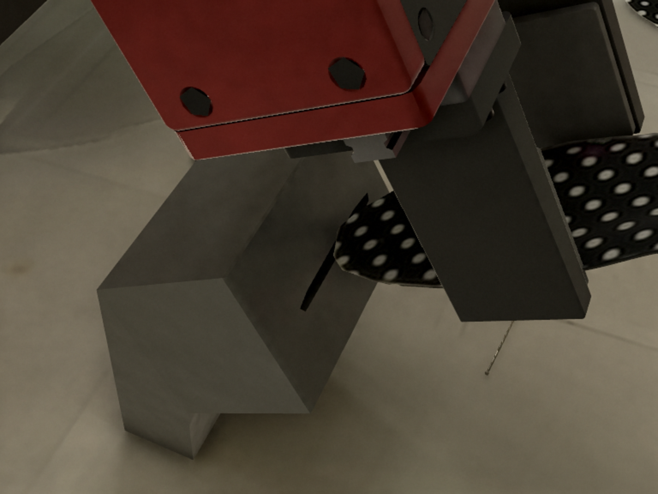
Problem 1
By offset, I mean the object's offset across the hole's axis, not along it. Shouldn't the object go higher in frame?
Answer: No
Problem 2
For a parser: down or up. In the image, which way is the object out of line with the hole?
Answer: up
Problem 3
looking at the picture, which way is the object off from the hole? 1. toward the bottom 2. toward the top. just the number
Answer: 2
